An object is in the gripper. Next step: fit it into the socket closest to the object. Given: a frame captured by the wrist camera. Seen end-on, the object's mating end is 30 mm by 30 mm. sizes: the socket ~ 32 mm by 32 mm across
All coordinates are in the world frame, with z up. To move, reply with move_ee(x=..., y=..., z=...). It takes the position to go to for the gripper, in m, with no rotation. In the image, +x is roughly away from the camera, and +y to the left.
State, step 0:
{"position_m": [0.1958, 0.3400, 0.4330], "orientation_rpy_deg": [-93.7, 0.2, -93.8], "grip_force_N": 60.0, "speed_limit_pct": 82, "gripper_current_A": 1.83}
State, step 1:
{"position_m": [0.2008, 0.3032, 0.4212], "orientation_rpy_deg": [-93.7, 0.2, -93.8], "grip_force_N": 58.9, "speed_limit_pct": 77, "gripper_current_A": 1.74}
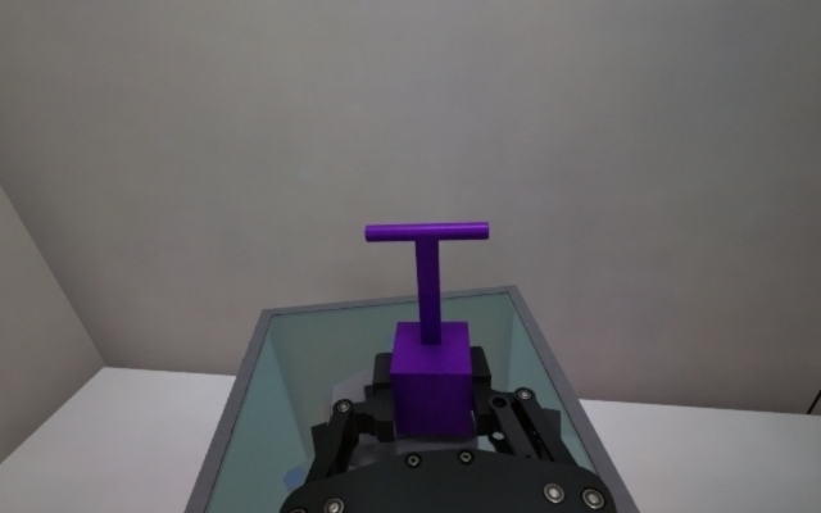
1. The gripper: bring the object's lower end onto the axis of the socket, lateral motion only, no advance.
move_ee(x=0.2053, y=0.3184, z=0.4212)
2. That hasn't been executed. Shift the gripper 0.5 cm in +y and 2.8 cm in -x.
move_ee(x=0.1728, y=0.3082, z=0.4212)
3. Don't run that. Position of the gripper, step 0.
[0.1958, 0.3400, 0.4330]
